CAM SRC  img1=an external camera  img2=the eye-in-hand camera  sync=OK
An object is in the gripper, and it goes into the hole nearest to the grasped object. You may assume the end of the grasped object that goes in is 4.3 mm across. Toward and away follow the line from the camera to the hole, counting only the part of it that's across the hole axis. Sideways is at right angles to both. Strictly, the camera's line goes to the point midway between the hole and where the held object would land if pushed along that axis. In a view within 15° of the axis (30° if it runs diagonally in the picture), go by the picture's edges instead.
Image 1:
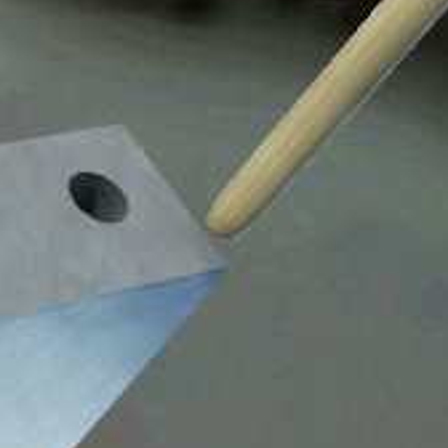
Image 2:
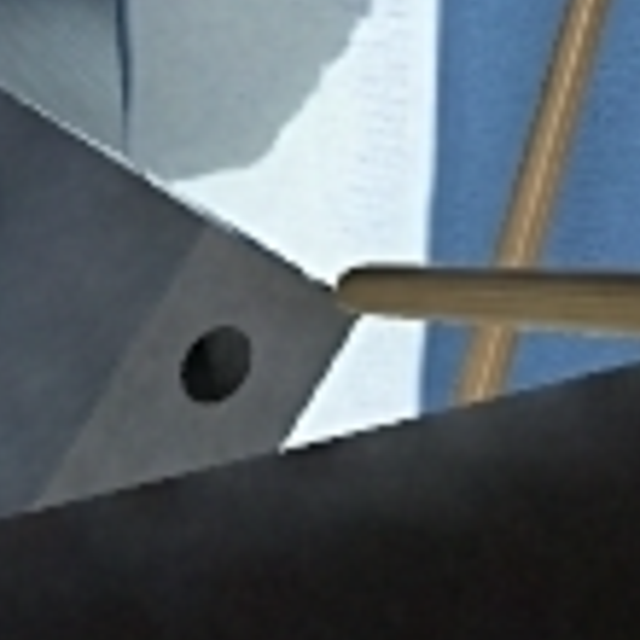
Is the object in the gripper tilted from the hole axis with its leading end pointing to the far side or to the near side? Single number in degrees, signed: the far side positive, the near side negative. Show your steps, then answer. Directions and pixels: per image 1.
If it were straight, the object would be seen about 53° from end-on
It's seen about 70° from end-on
Its rear end leans 70 - 53 = 17° to the far side, so its leading end points to the near side
So: -17
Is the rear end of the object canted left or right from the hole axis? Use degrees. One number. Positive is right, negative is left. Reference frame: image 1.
1
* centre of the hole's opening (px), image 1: (99,197)
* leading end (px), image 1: (216,233)
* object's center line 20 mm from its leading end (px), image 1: (366,59)
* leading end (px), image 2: (346,288)
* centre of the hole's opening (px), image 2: (216,365)
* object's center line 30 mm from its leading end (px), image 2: (599,302)
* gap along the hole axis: 0.5 mm
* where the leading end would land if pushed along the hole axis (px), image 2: (342,285)
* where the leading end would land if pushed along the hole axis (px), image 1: (213,236)
